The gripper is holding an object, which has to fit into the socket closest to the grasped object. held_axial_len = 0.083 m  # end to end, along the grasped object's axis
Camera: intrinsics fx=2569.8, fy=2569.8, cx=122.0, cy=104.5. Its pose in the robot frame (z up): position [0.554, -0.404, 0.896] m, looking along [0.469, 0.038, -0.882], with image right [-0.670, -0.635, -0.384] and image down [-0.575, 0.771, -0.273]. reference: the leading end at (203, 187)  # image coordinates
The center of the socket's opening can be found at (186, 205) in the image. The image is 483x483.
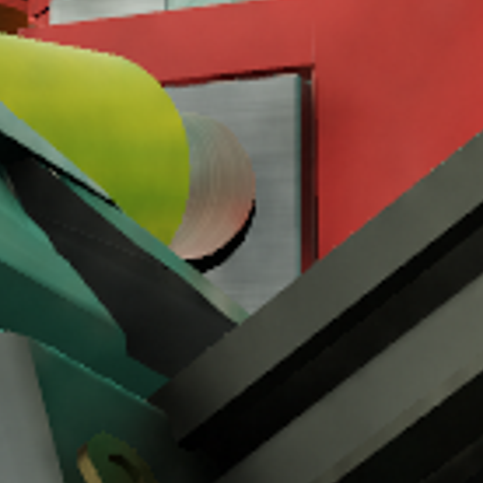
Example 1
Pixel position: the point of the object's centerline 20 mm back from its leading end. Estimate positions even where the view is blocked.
(92, 174)
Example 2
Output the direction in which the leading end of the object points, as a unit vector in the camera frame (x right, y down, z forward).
[0.53, 0.08, 0.85]
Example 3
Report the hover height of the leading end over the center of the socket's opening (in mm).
10 mm
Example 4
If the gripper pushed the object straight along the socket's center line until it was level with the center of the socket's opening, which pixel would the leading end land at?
(237, 211)
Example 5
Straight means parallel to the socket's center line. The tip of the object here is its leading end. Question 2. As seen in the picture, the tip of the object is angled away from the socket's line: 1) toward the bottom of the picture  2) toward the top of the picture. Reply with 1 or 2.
2
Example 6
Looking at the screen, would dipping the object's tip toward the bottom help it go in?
Yes
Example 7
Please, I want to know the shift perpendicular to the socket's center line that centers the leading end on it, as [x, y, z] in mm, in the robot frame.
[4.8, 3.0, 0.0]
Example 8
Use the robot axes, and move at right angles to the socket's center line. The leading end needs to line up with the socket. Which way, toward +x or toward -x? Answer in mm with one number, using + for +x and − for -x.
5
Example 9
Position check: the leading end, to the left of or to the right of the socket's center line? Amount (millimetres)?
right, 5 mm
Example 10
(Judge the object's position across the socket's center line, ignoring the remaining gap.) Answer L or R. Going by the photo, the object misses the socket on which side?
R
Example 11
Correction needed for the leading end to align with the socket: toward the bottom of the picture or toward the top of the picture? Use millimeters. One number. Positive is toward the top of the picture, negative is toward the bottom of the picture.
1
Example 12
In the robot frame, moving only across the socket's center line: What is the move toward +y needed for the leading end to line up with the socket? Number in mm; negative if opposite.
3
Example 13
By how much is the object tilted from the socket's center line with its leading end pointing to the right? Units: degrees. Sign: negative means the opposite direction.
10
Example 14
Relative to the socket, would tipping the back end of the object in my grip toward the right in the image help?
Yes
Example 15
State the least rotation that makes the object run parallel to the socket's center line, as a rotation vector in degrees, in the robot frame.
[14, 0, 0]
